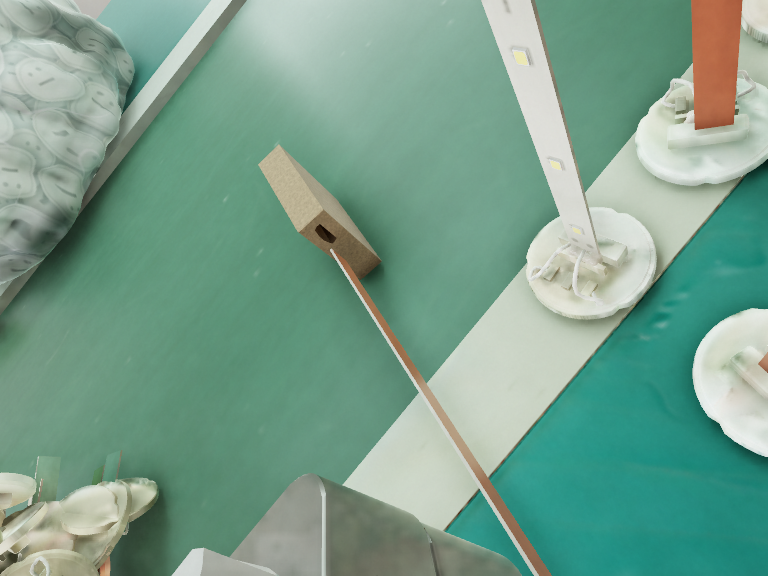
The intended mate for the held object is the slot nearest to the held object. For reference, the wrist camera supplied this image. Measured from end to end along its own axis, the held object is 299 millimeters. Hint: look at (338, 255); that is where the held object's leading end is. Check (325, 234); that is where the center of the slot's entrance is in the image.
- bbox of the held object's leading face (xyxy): [329, 248, 346, 262]
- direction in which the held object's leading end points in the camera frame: [-0.41, -0.62, 0.67]
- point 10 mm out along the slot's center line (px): (334, 249)
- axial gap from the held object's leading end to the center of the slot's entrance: 10.5 mm
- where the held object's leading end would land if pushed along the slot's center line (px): (328, 239)
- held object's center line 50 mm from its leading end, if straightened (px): (397, 346)

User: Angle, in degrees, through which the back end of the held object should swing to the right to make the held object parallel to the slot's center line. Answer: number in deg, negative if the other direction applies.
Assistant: 1

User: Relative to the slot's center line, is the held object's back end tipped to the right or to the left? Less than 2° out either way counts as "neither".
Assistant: neither

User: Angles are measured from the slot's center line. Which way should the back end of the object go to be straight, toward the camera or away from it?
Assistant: Away from the camera, by 5°.

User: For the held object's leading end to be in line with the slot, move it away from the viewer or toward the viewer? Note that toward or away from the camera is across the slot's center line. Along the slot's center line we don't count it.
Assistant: toward

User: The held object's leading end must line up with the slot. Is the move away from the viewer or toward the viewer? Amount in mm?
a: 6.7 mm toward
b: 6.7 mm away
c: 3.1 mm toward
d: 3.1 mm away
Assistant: c

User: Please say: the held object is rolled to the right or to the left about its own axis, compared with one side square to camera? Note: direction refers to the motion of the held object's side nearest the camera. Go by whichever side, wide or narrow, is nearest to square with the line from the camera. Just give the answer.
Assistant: left
